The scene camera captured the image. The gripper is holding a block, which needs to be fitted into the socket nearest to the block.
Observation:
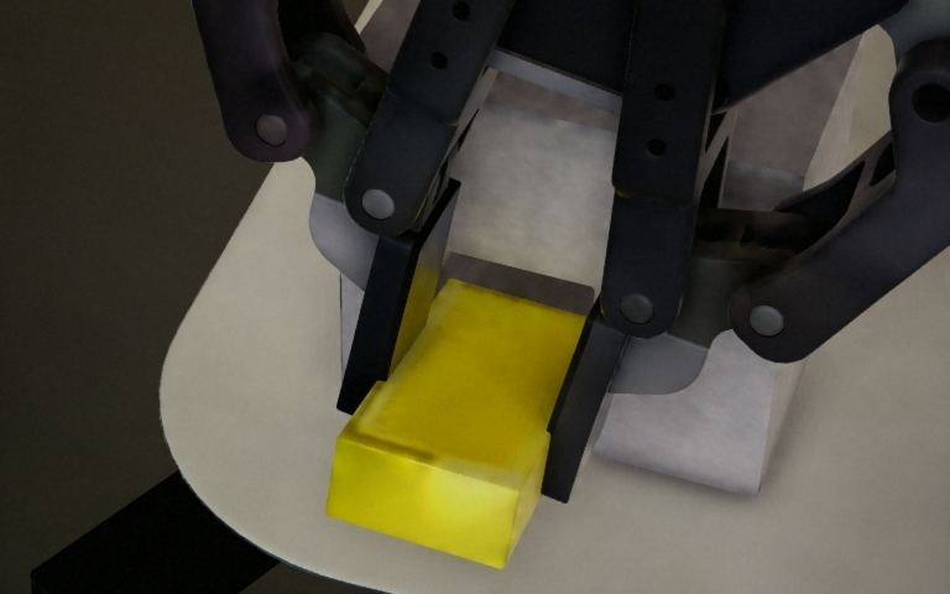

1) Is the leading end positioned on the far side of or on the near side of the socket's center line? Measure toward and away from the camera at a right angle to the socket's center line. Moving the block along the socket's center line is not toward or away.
Far side

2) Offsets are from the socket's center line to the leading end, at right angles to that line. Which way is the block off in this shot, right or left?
It's off to the right.

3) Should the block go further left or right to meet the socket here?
left

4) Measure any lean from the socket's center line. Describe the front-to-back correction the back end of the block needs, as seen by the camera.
Leaning away from the camera

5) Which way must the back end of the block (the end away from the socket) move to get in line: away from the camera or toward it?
Away from the camera

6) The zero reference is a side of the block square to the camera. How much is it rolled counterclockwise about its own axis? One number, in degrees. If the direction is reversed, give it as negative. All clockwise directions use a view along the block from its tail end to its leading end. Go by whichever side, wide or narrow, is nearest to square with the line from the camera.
17

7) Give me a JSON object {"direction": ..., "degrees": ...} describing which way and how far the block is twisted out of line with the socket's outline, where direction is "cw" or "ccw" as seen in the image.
{"direction": "cw", "degrees": 4}

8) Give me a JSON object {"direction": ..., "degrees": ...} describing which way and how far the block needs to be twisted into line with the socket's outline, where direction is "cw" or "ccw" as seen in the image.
{"direction": "ccw", "degrees": 4}

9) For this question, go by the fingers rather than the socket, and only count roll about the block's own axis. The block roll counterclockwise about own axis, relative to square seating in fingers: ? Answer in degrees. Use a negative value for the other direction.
6

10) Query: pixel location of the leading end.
[522, 335]

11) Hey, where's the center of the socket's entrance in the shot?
[501, 304]

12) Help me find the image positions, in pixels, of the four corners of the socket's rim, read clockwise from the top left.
[413, 242], [595, 287], [588, 366], [412, 320]

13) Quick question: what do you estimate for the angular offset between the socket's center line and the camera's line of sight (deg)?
44 deg

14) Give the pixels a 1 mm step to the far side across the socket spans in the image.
4.1

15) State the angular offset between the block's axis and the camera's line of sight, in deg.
30 deg

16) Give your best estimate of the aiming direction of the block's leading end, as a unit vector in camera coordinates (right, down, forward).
[0.27, -0.41, 0.87]

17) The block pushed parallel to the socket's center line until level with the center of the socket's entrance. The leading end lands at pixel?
[529, 321]
